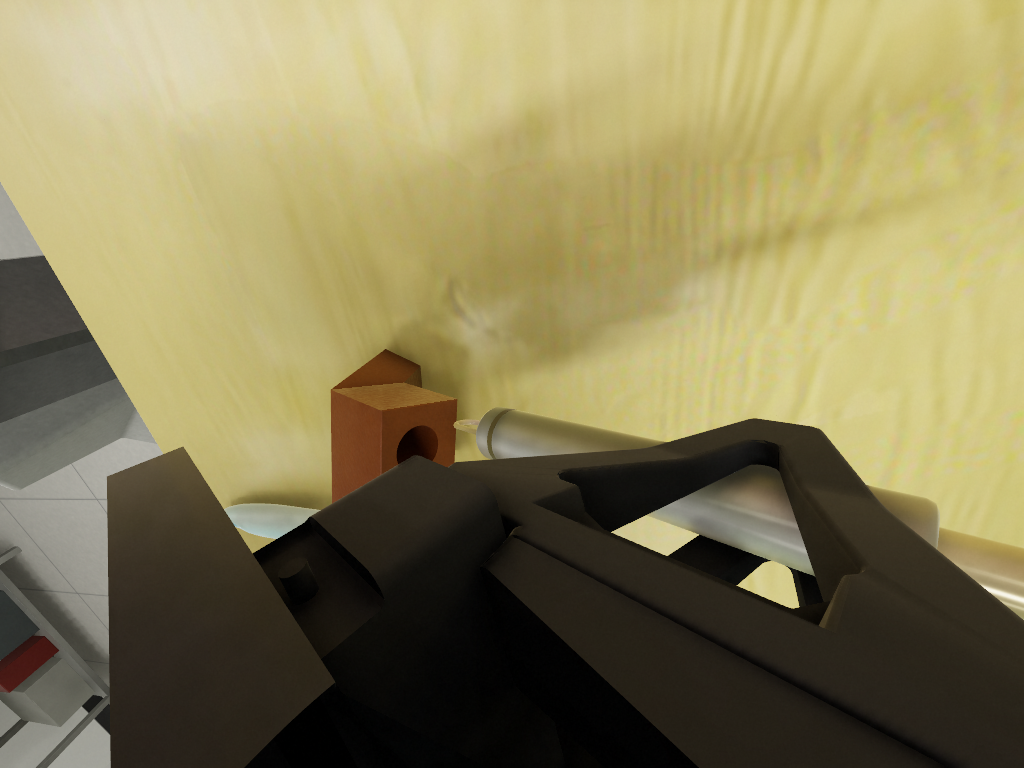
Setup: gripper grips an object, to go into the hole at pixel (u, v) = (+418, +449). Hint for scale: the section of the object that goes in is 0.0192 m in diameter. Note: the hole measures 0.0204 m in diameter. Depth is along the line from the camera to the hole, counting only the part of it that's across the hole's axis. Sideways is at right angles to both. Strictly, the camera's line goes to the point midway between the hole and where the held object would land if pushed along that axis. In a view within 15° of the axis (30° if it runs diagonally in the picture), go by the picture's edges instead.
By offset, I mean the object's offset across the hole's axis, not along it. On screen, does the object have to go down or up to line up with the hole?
Down
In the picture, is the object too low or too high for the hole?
It's too high in the picture.
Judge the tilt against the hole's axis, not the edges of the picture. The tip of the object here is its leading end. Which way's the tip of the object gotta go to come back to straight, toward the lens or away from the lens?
Toward
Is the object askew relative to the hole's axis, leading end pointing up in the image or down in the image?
Down
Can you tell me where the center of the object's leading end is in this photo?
(459, 422)
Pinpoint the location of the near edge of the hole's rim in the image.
(399, 442)
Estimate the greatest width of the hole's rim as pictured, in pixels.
51 px
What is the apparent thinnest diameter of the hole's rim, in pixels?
38 px
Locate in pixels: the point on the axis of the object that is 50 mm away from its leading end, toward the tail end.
(558, 450)
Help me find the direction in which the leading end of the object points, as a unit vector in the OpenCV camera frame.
[-0.70, -0.11, 0.71]
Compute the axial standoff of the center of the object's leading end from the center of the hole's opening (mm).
15.5 mm
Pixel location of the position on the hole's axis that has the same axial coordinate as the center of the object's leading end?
(441, 460)
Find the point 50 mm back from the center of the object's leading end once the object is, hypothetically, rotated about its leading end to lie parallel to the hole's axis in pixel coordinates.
(563, 459)
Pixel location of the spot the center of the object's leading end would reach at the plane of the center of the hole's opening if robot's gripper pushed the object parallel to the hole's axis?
(435, 413)
